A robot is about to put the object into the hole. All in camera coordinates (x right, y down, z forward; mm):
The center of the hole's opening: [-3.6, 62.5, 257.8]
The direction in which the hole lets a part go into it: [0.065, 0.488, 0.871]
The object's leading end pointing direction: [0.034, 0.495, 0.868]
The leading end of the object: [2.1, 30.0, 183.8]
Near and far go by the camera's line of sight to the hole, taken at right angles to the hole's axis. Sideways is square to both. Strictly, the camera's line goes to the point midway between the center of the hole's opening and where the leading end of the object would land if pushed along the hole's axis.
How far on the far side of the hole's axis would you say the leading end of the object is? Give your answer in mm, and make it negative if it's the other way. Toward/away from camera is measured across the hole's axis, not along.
-10

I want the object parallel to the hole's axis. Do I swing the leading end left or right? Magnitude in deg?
2° right

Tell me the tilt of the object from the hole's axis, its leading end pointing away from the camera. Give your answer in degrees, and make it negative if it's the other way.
0

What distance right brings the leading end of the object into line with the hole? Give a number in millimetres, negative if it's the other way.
-9
